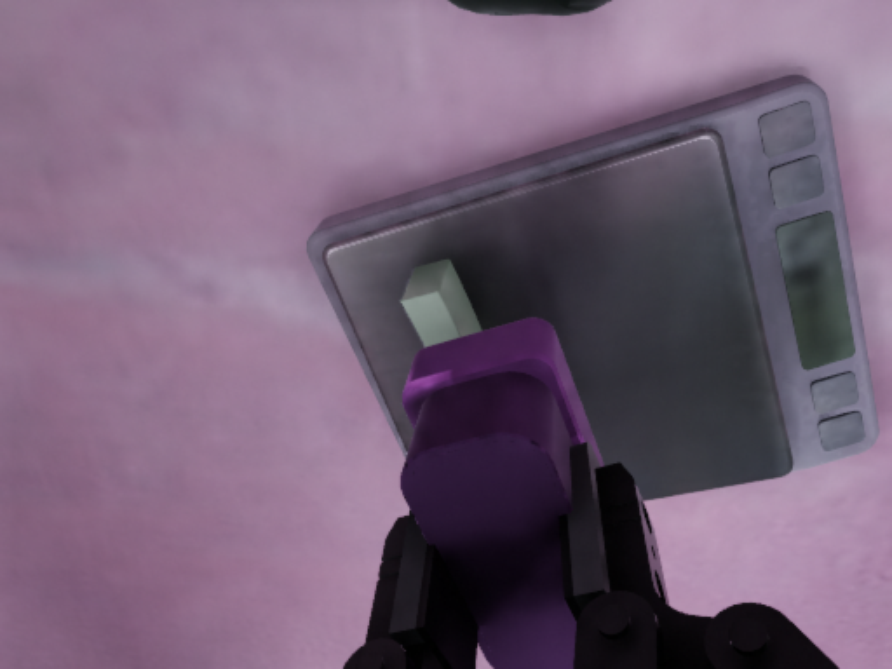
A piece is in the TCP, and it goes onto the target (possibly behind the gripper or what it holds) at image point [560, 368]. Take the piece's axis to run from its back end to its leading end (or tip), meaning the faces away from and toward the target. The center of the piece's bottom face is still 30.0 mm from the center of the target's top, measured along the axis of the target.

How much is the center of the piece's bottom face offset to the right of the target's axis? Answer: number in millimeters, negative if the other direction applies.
-7.9
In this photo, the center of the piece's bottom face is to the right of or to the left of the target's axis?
Left
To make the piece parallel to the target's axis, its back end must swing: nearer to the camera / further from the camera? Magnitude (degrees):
Further, 1°
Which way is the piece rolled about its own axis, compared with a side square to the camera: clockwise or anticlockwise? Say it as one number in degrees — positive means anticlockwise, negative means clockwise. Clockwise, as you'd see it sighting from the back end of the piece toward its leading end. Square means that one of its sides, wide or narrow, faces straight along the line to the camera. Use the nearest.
+23
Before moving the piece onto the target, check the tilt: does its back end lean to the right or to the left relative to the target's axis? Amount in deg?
0°
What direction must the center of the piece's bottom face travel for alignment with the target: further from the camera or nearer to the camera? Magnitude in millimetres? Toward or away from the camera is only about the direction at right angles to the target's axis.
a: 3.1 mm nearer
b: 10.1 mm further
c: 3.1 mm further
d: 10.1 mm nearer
a
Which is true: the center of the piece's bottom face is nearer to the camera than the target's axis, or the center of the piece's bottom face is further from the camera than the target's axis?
Further
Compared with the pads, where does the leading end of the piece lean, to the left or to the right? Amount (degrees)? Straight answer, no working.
Right, 1°
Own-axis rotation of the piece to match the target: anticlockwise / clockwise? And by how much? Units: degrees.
Clockwise, 1°
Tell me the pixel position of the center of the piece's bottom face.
[524, 445]
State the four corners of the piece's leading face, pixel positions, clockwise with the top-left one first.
[408, 349], [547, 309], [629, 533], [504, 557]
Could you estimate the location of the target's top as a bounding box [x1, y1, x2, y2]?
[308, 123, 797, 541]
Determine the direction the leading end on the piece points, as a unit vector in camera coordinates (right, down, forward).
[0.13, -0.46, 0.88]
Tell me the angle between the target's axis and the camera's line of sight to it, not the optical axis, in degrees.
31°
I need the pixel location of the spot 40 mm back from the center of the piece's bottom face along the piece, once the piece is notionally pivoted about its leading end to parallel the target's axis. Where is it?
[513, 574]
